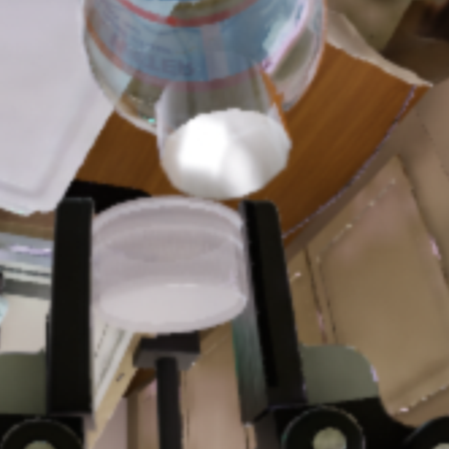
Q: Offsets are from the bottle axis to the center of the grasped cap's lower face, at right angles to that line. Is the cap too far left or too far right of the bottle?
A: left

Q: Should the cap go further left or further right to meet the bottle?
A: right

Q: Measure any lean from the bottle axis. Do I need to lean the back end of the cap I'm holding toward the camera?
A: Yes.

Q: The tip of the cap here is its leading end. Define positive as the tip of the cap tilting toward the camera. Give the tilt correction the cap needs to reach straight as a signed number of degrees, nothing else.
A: -9

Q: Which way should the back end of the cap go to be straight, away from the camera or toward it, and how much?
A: Toward the camera, 9 degrees.

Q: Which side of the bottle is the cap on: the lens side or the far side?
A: the far side
